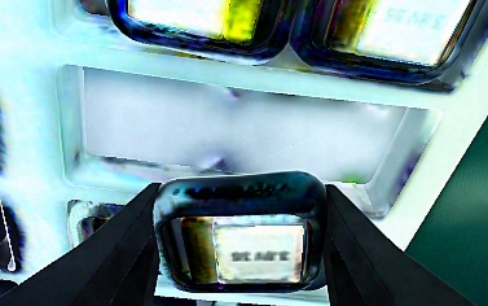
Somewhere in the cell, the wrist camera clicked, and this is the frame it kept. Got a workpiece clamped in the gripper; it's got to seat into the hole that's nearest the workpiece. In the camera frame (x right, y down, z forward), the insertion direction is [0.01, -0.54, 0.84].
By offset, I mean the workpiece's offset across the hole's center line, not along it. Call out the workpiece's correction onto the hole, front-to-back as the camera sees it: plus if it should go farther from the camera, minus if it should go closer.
-10.5 mm

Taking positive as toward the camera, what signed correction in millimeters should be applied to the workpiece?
+10.5 mm

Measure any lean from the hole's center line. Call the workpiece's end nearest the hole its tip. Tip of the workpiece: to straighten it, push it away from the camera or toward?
Toward

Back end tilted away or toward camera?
toward

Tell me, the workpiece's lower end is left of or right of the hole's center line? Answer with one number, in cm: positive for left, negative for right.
0.02

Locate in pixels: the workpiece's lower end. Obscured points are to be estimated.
(239,216)

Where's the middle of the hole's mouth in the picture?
(240,151)

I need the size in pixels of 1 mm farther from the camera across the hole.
2.3

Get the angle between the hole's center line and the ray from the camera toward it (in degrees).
40°

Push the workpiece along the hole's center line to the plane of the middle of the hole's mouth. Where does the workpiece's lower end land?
(239,175)

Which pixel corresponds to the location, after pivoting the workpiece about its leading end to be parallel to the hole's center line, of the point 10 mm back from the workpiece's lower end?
(238,244)
